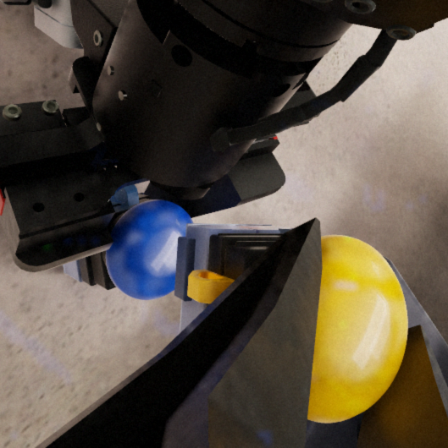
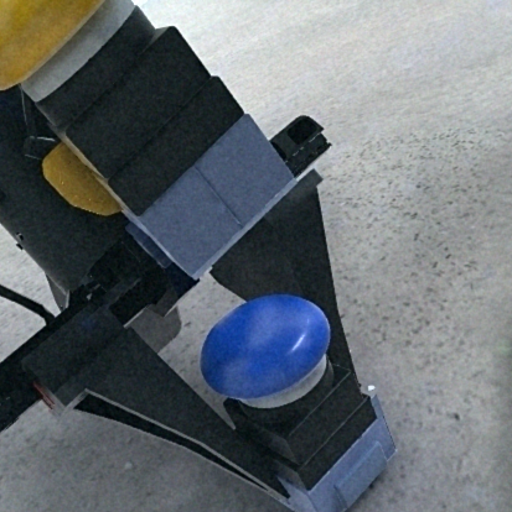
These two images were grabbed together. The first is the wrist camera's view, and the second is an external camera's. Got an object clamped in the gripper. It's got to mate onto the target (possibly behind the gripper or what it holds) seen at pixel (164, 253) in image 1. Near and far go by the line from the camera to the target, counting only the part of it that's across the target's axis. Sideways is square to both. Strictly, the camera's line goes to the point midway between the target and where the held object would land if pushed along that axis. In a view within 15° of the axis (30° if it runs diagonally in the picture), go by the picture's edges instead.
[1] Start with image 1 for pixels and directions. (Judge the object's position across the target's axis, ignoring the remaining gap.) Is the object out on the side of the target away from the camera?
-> Yes
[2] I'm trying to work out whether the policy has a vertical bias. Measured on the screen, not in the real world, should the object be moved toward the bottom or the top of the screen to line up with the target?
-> Top
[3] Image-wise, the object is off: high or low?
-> Low
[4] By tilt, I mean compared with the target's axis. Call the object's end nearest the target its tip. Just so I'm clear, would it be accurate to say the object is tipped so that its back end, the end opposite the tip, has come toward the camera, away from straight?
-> Yes
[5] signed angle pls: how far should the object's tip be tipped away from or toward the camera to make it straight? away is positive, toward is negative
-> -12.6°
